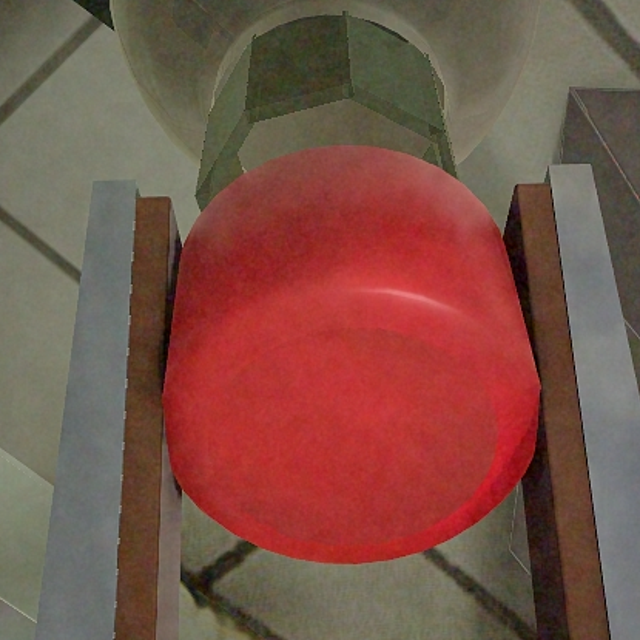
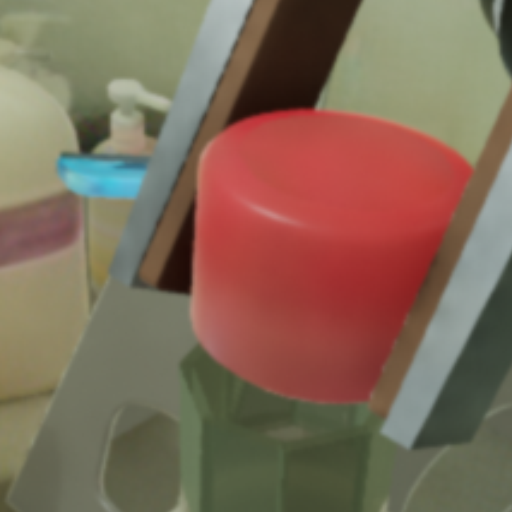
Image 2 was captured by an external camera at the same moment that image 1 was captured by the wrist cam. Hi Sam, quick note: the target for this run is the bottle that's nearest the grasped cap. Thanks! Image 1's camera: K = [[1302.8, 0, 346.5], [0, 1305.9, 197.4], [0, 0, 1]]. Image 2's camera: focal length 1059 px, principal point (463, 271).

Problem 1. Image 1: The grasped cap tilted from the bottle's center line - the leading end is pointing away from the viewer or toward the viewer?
Toward

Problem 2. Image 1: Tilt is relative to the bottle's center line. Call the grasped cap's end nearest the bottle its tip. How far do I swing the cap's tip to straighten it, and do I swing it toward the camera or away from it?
4°, away from the camera

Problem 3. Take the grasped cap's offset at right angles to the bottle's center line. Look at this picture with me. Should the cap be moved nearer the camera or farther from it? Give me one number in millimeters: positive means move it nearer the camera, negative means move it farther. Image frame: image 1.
+6.3 mm

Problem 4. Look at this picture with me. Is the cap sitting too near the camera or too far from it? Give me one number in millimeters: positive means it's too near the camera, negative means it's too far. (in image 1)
-6.3 mm

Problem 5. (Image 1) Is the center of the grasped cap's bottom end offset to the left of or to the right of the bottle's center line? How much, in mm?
0.8 mm right

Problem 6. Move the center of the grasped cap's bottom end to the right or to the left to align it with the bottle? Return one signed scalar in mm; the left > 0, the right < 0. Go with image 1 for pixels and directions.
0.8
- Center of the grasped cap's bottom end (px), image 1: (343, 278)
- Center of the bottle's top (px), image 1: (333, 211)
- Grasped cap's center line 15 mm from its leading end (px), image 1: (349, 379)
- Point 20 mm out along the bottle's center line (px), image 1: (335, 329)
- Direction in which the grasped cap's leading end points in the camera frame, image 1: [-0.04, -0.53, 0.85]
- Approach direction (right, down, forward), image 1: [-0.02, -0.47, 0.88]
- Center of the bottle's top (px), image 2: (294, 370)
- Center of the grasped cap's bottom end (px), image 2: (325, 331)
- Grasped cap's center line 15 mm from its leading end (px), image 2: (339, 222)
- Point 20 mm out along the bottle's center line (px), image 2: (306, 226)
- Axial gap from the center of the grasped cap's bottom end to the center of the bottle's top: 1.8 mm
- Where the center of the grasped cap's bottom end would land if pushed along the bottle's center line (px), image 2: (324, 343)
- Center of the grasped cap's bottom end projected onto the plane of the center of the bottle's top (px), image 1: (342, 268)
